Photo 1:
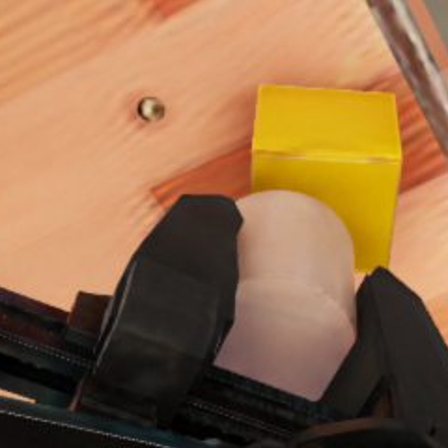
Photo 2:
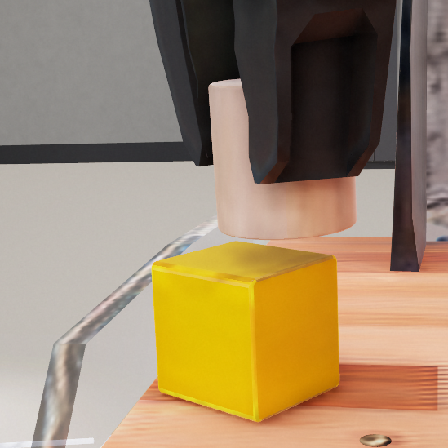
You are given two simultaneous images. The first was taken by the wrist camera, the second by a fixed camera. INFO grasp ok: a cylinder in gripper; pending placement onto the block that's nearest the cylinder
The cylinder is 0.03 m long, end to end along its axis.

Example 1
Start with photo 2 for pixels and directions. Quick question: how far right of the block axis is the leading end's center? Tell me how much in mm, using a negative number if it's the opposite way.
9.4
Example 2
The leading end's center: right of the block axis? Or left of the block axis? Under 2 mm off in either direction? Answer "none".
right
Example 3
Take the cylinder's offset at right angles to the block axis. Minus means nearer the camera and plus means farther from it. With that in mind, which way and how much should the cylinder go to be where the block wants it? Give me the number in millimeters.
+1.6 mm
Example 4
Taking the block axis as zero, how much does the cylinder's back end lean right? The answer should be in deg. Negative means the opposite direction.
-1
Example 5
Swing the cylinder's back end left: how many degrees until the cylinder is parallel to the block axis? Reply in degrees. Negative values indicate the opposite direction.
-1
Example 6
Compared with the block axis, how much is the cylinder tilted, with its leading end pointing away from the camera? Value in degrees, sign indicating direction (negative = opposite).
1
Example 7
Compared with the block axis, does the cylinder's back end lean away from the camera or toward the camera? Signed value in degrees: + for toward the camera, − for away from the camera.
1
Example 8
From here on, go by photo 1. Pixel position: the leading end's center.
[279, 254]
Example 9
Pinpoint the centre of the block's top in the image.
[322, 215]
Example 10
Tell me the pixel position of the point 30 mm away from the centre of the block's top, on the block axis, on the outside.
[321, 305]
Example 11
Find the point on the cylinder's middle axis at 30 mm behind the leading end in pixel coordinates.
[273, 347]
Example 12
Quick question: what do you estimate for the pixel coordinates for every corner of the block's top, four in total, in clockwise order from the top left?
[250, 149], [403, 158], [388, 277], [247, 268]
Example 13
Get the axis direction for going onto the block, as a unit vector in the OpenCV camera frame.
[0.00, -0.59, 0.81]
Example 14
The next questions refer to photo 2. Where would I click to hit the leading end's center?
[287, 225]
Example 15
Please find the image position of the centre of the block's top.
[243, 258]
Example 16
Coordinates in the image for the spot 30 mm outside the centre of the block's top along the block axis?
[238, 115]
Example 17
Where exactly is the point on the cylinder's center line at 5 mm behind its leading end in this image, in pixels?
[285, 201]
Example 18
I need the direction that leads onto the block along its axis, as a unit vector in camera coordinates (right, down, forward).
[0.04, 0.97, 0.25]
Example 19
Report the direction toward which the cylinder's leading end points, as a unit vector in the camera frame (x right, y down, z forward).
[0.06, 0.96, 0.27]
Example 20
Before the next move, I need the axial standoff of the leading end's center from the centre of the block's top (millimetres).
7.0 mm
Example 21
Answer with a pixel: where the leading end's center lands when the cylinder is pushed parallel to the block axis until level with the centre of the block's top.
[287, 258]
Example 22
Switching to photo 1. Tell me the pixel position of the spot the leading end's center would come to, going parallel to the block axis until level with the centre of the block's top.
[281, 234]
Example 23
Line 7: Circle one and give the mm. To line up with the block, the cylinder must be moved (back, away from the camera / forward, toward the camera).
Forward, toward the camera, 4.9 mm
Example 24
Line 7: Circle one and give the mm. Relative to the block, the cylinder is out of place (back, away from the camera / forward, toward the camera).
Back, away from the camera, 4.9 mm
